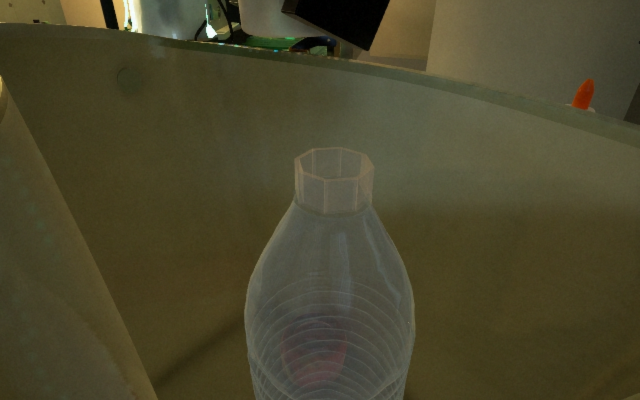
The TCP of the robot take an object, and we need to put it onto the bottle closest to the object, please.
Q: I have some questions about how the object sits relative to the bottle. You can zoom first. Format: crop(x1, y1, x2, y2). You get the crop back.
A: crop(200, 0, 470, 270)
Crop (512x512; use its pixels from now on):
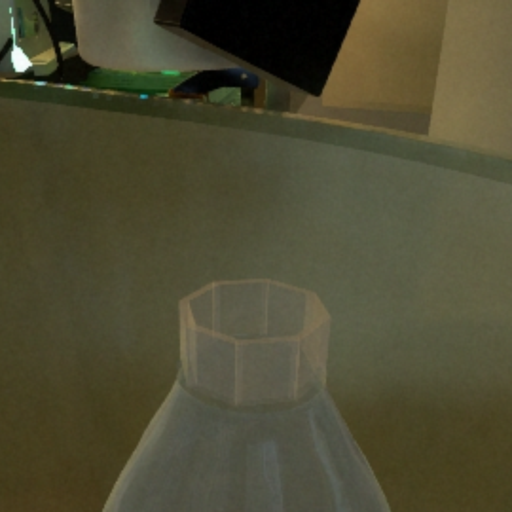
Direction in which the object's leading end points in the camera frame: [0.03, 0.86, 0.51]

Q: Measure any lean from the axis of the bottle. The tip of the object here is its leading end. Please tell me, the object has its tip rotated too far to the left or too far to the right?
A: Too far to the right.

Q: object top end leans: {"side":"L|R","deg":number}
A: {"side":"L","deg":2.3}
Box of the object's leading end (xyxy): [80, 43, 290, 73]

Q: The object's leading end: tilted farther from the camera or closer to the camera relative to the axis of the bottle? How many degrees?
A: 0.6° closer
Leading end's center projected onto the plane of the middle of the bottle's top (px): (189,289)

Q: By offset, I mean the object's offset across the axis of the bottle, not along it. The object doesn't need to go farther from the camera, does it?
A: No, it doesn't.

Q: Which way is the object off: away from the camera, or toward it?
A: away
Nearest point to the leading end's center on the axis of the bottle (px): (261,65)
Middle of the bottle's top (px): (253,308)
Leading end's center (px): (185,56)
